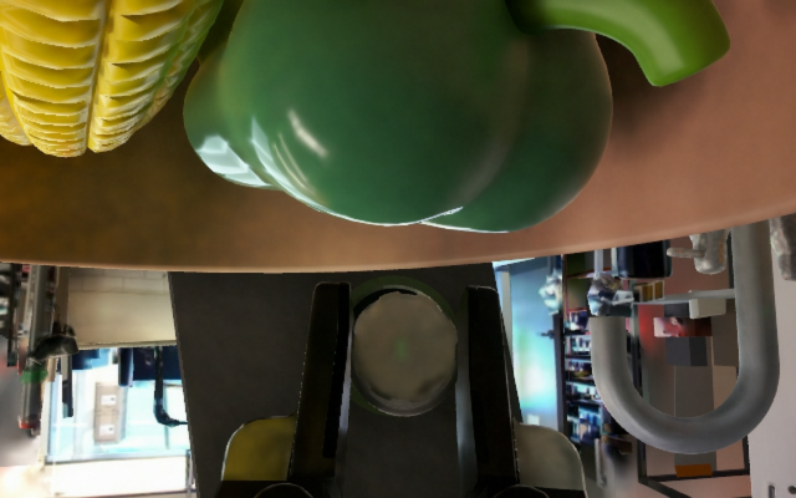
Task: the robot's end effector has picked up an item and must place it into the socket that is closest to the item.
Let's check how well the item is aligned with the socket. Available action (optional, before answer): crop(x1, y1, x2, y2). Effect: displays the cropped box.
crop(300, 210, 560, 470)
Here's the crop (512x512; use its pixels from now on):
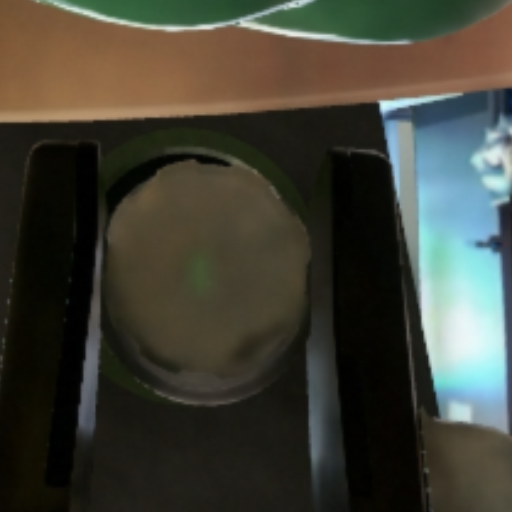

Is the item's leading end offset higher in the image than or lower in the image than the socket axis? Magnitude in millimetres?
lower, 2.0 mm

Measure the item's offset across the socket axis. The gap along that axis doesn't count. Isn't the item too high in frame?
No

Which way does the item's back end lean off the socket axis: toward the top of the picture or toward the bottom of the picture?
up

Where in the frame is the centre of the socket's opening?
[187, 264]

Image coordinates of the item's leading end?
[205, 286]

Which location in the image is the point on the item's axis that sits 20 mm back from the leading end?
[205, 274]

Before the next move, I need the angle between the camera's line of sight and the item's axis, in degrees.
3 deg

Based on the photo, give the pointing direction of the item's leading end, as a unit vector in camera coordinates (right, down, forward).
[0.01, 0.22, 0.97]

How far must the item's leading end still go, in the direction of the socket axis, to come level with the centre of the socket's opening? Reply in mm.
Hard to tell when looking along the axis: probably 6 to 21 mm. A look from the side would help.

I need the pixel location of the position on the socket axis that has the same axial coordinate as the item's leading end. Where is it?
[187, 267]

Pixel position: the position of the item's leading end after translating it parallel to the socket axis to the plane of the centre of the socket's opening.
[204, 281]
